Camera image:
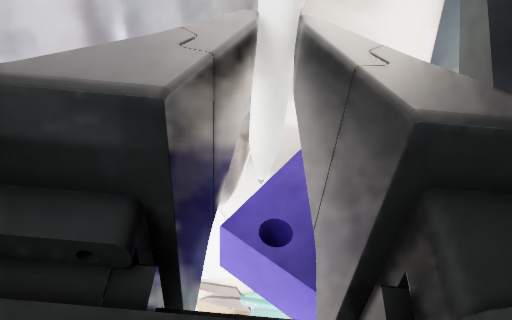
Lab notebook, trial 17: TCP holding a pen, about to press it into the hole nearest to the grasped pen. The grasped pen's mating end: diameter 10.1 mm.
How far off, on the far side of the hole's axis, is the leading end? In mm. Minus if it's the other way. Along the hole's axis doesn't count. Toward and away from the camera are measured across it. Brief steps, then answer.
Leading end at [260, 183], hole at [275, 232]
Gap along the axis ≈ 13.9 mm
Pushed straight in, it lands at [258, 208]
Its miss has a component of 21.2 px away from the camera
Scale that way ≈ 2.27 px/mm
Offset = 21.2 / 2.27 = 9.3 mm
Final answer: +9.3

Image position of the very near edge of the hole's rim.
[274, 247]

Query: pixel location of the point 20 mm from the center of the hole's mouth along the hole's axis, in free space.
[281, 195]

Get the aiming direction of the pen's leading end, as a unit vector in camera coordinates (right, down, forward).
[-0.06, 0.69, 0.72]

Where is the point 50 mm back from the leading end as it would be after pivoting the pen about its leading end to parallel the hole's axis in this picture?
[272, 58]

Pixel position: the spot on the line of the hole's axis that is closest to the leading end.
[279, 207]
